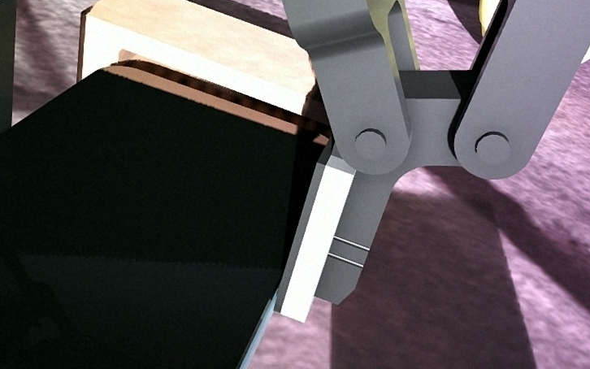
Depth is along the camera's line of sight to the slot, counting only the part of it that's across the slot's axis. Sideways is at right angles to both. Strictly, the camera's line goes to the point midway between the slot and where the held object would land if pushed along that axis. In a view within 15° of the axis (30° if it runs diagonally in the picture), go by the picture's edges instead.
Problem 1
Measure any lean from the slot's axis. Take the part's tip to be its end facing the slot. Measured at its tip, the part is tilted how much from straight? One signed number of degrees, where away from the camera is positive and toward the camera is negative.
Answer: +3°

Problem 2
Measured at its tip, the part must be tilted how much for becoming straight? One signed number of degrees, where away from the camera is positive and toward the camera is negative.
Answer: -3°
